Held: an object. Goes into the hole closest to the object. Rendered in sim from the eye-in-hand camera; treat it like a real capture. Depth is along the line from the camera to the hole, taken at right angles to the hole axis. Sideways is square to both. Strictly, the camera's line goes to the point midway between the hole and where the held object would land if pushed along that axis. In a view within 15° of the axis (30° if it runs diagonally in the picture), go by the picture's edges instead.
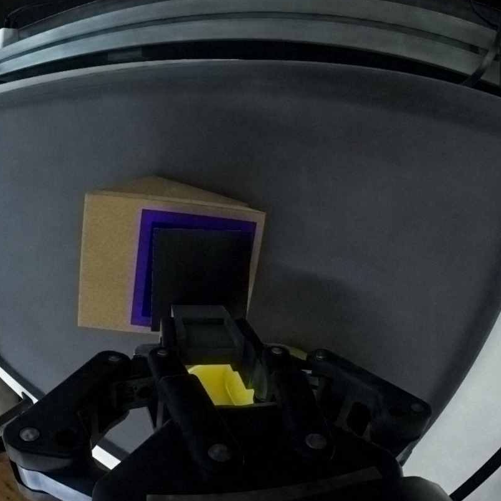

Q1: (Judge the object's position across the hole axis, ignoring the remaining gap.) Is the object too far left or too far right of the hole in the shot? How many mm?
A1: Right, 2.6 mm
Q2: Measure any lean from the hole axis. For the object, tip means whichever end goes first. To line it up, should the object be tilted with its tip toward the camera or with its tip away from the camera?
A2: Tilt it 4° with its tip toward the camera.
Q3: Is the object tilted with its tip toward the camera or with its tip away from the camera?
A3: It's tilted 4° with its tip away from the camera.
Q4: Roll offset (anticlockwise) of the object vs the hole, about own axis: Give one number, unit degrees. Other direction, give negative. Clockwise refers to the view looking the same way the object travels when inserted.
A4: 5
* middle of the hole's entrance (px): (193, 275)
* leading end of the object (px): (200, 280)
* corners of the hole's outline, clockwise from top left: (151, 221), (245, 231), (228, 323), (141, 316)
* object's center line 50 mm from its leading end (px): (216, 307)
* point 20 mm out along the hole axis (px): (198, 285)
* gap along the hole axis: 14.2 mm
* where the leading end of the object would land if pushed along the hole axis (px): (196, 273)
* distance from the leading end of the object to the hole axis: 2.6 mm
